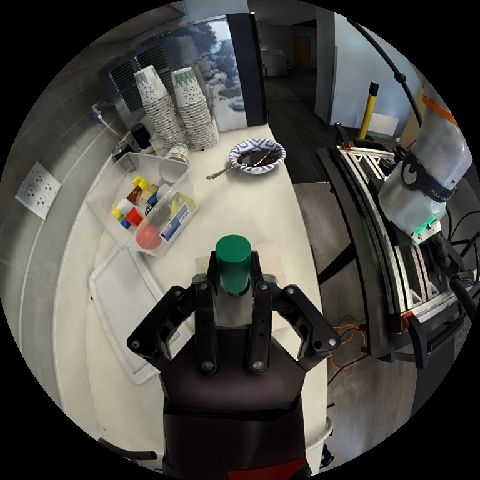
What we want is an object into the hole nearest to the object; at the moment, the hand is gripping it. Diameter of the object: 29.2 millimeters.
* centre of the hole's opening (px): [235, 283]
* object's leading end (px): [234, 281]
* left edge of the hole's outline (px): [221, 283]
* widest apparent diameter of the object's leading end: 27 px
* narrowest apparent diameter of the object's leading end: 23 px
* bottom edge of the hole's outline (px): [235, 297]
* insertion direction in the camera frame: [0.15, 0.44, 0.89]
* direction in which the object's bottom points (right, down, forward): [-0.01, 0.65, 0.76]
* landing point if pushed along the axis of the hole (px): [235, 283]

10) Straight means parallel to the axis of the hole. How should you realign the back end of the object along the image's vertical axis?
Tilt it down

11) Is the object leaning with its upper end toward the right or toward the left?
Its upper end is leaning toward the right.

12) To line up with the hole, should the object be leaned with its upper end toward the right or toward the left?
Its upper end should be leaned toward the left.
